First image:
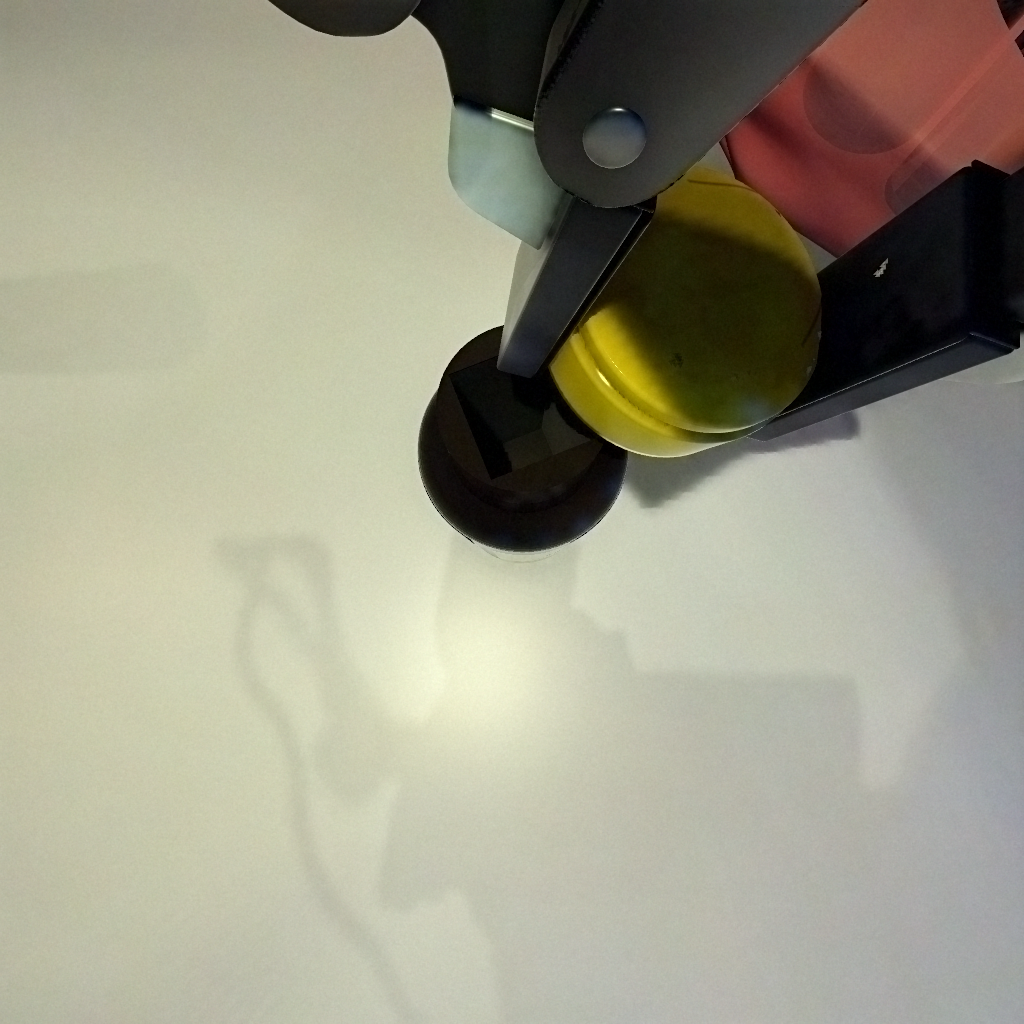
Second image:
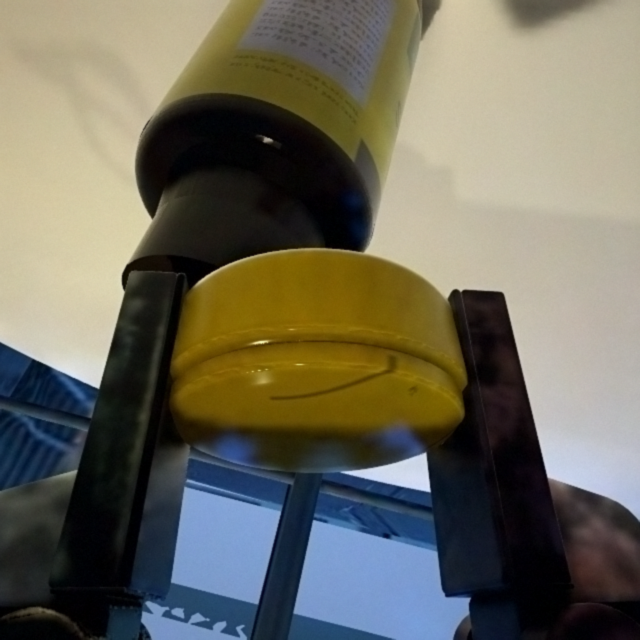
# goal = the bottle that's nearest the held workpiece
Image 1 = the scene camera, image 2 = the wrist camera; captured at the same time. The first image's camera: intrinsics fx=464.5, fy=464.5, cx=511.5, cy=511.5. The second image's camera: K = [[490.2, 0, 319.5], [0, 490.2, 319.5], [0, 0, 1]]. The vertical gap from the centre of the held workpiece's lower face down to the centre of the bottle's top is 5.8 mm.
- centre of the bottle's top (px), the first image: (524, 404)
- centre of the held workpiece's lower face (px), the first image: (654, 341)
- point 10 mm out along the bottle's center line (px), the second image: (187, 363)
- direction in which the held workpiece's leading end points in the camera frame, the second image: [0.00, -0.85, 0.53]
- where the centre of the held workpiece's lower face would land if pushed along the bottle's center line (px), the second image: (324, 304)

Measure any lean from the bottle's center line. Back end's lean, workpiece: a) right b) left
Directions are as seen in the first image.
a

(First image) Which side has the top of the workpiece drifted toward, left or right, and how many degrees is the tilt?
Right, 13°
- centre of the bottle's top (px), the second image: (208, 314)
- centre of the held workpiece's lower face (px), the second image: (315, 336)
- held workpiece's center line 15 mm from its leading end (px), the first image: (712, 289)
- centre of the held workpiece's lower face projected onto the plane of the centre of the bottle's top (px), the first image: (645, 357)
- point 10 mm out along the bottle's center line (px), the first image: (525, 381)

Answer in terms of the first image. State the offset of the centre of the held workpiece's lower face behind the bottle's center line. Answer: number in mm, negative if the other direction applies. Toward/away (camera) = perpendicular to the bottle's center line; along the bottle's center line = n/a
15.6

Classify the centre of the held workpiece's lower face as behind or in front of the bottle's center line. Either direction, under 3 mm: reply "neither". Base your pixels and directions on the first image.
behind

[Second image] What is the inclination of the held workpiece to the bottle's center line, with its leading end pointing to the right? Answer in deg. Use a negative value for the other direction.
-13

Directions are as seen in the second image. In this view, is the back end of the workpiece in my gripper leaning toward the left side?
No

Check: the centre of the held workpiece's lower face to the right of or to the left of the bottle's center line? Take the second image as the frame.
right

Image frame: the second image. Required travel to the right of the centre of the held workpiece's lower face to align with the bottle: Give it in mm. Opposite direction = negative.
-17.4
